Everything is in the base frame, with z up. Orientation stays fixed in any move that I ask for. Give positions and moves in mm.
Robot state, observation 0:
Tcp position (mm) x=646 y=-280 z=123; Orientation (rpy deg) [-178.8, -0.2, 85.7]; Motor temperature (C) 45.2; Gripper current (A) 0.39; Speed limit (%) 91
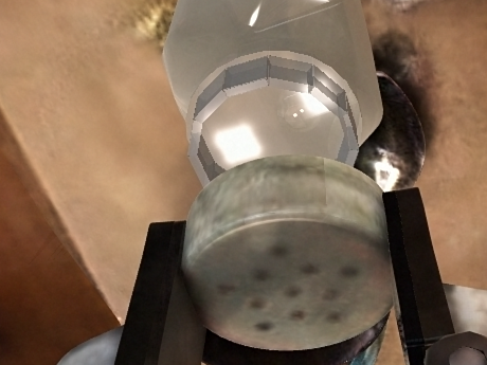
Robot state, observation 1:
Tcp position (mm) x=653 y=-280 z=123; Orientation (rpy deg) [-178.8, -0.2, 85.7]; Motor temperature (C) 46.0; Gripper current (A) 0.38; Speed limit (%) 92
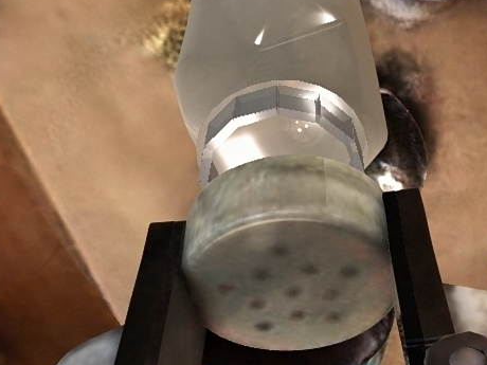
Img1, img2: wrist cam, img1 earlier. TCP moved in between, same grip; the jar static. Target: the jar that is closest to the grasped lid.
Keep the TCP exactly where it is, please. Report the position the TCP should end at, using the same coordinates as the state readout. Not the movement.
x=653 y=-280 z=123

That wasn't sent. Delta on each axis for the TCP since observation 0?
x=7 y=0 z=0

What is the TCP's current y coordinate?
-280
